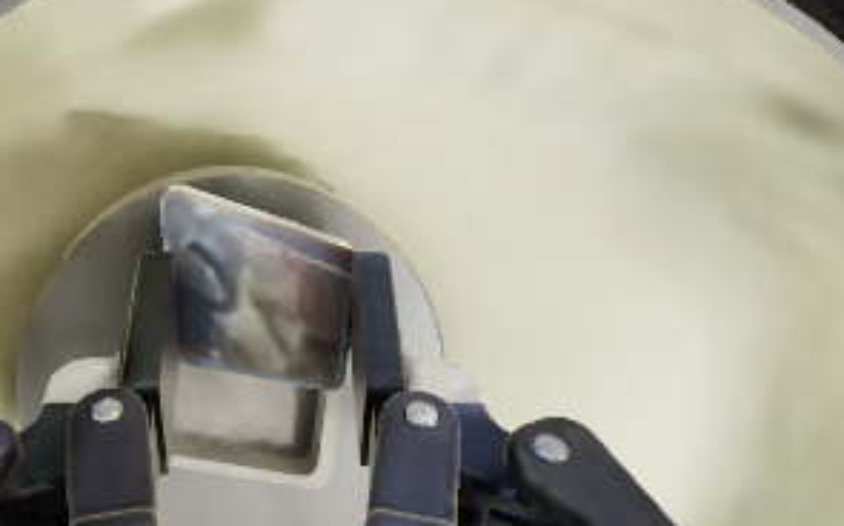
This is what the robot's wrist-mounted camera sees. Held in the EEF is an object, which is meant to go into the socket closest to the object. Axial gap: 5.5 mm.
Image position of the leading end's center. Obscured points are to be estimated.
(252, 278)
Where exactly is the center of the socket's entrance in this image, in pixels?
(236, 390)
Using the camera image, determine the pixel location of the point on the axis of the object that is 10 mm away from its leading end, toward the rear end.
(253, 288)
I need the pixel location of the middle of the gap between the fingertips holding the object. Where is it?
(262, 285)
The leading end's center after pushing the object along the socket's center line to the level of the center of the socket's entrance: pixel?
(250, 273)
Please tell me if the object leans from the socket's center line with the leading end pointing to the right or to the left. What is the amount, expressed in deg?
right, 3°
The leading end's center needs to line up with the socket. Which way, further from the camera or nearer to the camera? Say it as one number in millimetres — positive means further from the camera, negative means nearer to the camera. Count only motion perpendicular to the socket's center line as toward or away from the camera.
25.3
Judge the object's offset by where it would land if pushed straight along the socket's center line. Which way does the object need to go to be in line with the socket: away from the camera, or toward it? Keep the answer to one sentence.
It needs to go away from the camera.
